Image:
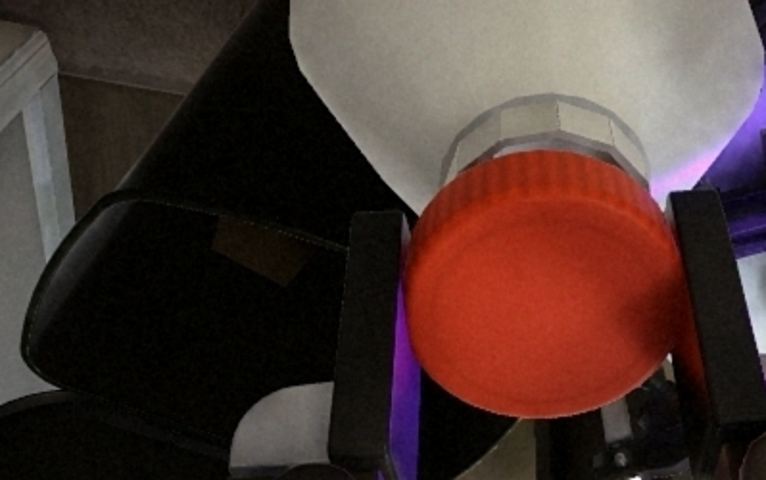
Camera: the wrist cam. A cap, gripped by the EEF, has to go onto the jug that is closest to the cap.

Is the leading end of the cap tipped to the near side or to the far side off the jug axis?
Far side
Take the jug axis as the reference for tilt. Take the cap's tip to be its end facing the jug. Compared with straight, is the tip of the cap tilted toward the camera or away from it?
The tip is tilted 5° away from the camera.
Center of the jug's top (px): (549, 223)
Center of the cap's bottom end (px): (541, 264)
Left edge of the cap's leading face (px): (408, 274)
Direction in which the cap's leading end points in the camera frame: [-0.08, -0.51, 0.86]
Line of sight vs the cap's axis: 34°
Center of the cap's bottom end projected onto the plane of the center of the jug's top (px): (539, 223)
